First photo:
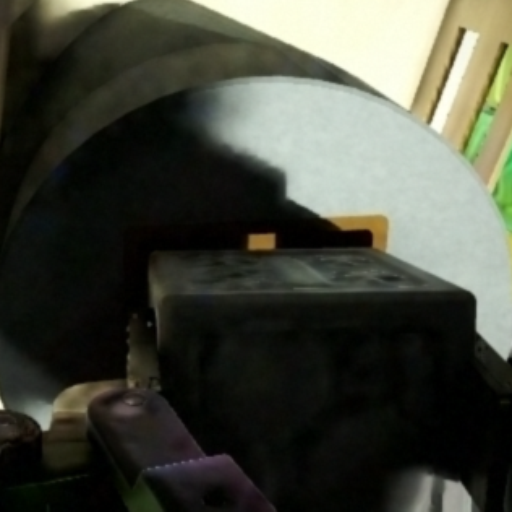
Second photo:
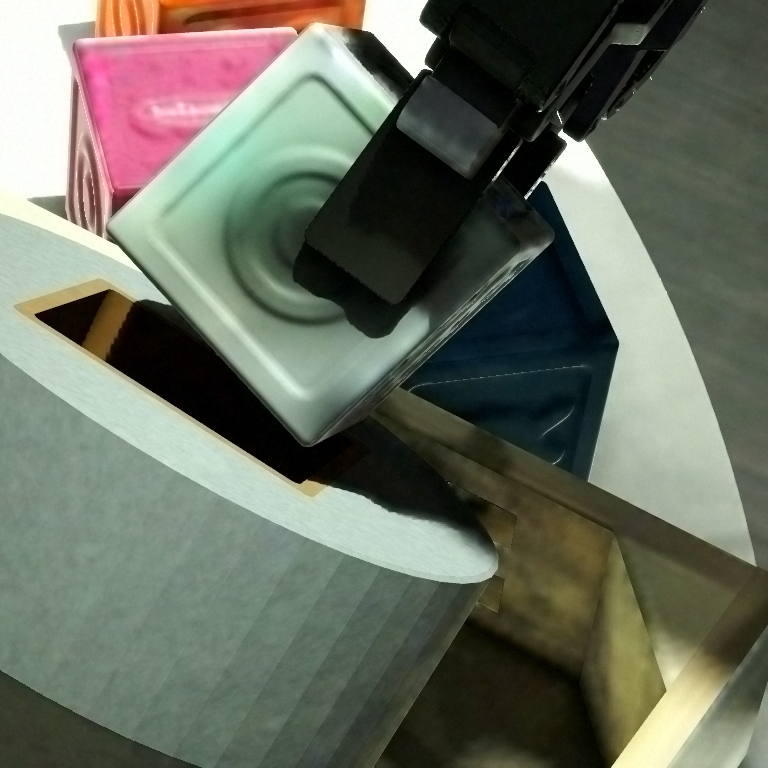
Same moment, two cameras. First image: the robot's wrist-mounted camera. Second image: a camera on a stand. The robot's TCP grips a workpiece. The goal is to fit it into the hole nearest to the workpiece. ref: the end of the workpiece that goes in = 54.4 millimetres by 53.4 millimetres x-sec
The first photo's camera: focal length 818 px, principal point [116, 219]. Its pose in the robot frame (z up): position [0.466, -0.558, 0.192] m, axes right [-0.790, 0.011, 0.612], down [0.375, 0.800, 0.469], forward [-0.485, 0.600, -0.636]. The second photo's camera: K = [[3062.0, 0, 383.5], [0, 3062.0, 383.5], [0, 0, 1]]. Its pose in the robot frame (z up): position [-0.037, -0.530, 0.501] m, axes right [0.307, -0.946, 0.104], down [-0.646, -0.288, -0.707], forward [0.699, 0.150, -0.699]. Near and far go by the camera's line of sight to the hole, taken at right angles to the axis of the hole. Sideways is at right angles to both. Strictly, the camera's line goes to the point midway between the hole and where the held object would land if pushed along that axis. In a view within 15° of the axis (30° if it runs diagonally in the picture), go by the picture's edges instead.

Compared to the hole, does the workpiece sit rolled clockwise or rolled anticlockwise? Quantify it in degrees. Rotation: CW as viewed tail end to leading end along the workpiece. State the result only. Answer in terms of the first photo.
1° clockwise
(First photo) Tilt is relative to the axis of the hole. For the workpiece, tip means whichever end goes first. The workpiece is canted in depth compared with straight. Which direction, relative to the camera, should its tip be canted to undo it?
Toward the camera
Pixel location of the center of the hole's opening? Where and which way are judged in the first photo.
[253, 340]
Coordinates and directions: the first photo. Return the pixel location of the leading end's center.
[263, 363]
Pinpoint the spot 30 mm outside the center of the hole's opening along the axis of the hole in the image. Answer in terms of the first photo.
[278, 410]
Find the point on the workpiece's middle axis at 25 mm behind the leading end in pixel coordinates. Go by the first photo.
[284, 398]
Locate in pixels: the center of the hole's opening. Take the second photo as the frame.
[200, 381]
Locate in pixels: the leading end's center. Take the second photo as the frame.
[234, 330]
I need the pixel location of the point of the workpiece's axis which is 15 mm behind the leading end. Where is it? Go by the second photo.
[291, 275]
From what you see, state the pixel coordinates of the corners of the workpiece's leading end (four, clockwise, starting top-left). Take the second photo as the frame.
[98, 228], [170, 219], [359, 423], [304, 452]
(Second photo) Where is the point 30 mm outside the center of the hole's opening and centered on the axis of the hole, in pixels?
[281, 245]
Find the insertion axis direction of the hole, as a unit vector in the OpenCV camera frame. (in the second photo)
[-0.51, 0.84, 0.19]
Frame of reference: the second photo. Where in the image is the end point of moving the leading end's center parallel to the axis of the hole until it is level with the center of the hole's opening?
[202, 383]
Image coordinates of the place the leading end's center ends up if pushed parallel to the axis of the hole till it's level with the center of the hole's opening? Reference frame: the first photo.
[254, 338]
